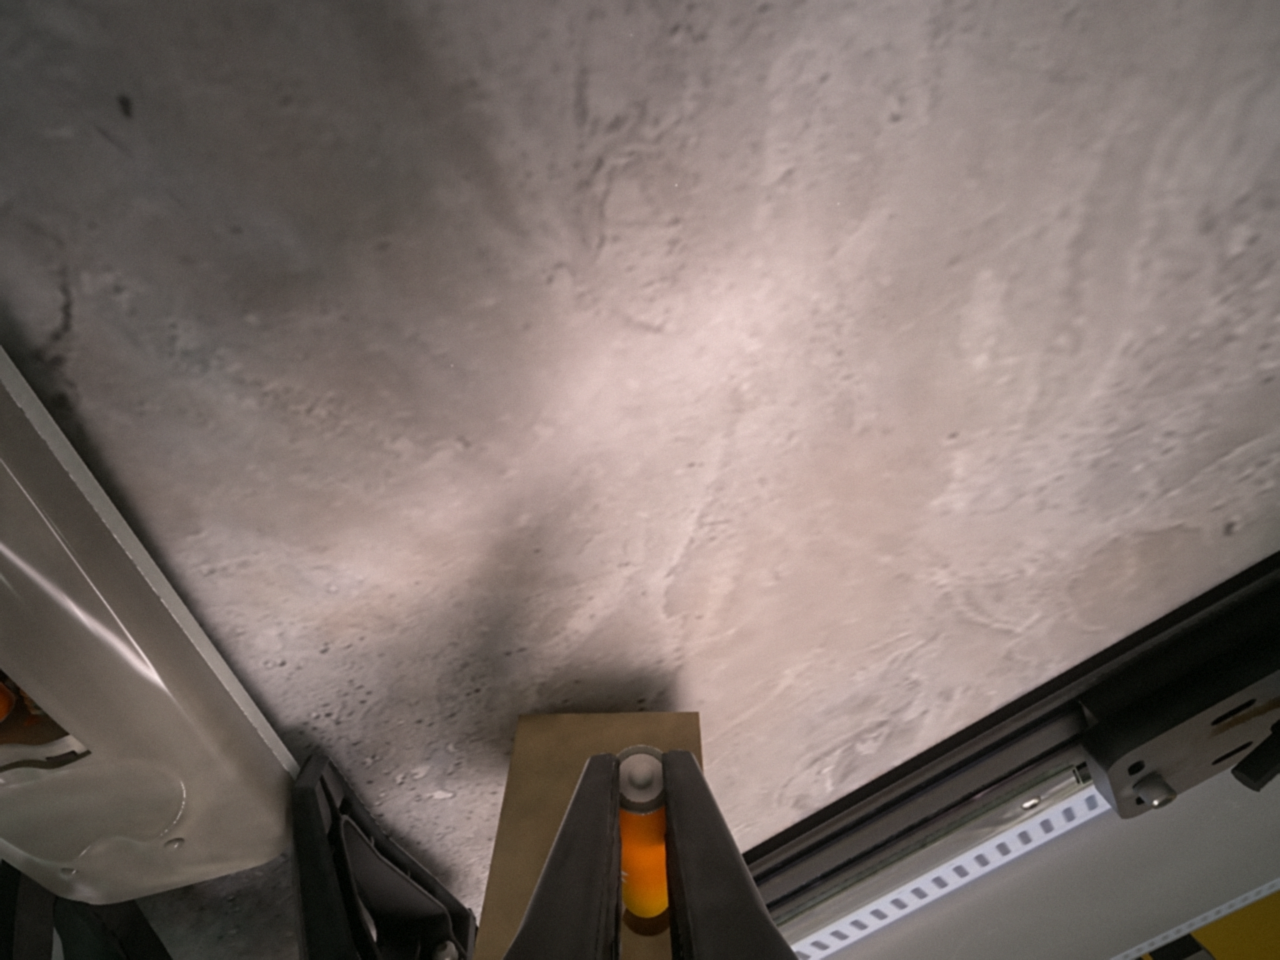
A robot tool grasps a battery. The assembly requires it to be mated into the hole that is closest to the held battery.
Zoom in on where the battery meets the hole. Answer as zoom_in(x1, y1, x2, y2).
zoom_in(520, 730, 750, 960)
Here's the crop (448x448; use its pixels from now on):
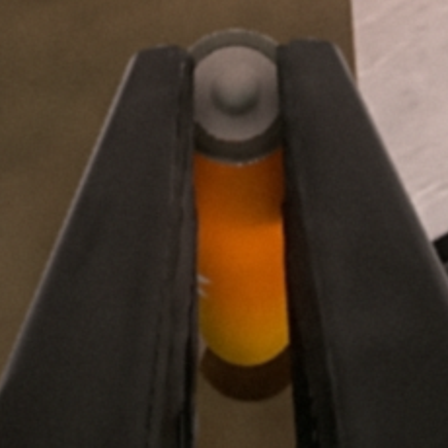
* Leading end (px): (247, 306)
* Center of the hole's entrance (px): (250, 331)
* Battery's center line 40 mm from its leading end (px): (236, 111)
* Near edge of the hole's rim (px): (256, 401)
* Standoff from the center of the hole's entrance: 4.3 mm
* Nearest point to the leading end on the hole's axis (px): (248, 312)
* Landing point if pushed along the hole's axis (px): (248, 325)

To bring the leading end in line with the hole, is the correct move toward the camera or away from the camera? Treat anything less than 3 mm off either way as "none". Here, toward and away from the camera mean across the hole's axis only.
none

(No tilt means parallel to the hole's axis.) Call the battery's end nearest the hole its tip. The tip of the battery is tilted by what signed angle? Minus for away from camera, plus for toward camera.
-3°
